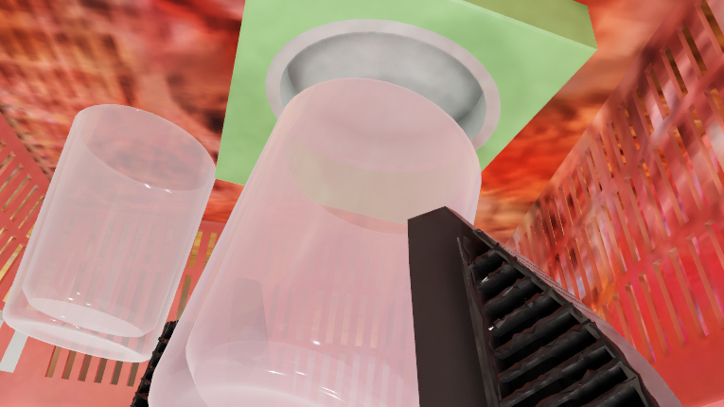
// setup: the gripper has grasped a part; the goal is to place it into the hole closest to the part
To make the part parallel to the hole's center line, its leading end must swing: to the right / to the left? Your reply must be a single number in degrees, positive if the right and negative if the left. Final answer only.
-8

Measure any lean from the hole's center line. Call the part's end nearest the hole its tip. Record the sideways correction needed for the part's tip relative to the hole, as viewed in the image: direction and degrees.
Left, 8°

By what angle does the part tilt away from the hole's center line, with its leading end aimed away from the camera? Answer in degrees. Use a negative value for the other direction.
16

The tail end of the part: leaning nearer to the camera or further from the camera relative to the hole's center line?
Nearer
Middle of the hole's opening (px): (383, 108)
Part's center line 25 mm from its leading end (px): (359, 217)
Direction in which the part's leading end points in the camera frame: [0.22, -0.64, 0.74]
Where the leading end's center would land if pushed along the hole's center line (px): (380, 108)
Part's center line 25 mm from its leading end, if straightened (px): (371, 234)
